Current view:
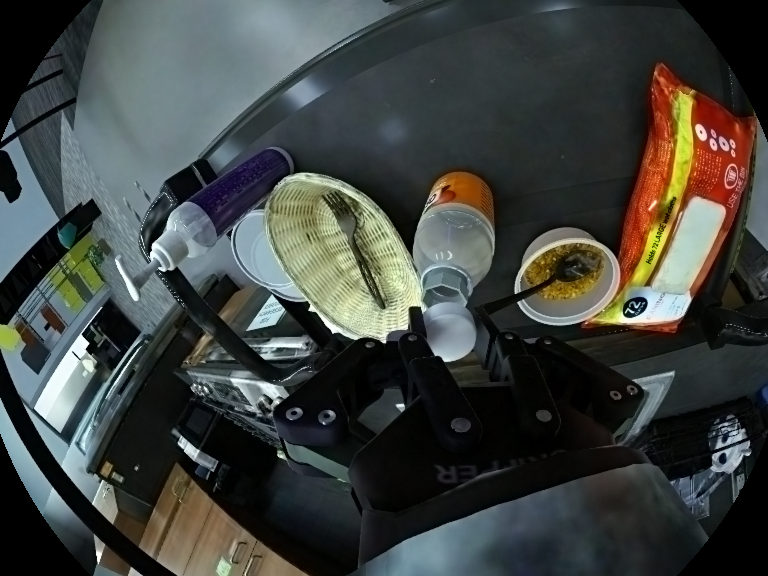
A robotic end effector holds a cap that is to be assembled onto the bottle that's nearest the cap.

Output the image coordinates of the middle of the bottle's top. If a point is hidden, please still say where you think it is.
(443, 301)
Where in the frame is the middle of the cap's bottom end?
(446, 326)
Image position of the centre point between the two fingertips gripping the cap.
(444, 320)
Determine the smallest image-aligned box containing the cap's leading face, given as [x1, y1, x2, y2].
[417, 301, 473, 348]
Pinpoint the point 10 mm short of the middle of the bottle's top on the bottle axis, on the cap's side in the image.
(441, 314)
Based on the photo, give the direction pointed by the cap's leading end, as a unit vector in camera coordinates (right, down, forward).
[0.09, -0.47, 0.88]
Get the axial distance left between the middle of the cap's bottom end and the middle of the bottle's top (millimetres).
10.2 mm
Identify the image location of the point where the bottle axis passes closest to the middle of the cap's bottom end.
(441, 314)
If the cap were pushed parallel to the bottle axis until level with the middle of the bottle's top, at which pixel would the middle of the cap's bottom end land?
(448, 313)
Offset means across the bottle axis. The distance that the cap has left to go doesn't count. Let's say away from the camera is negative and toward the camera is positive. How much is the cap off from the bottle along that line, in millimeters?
-10.0 mm
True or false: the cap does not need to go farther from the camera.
True
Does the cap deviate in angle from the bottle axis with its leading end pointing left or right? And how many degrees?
Left, 11°
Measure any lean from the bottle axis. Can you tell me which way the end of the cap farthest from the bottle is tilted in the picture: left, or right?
Right
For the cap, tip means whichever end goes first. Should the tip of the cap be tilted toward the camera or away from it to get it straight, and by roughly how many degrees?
Toward the camera, 17°
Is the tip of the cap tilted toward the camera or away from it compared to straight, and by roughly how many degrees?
Away from the camera, 17°
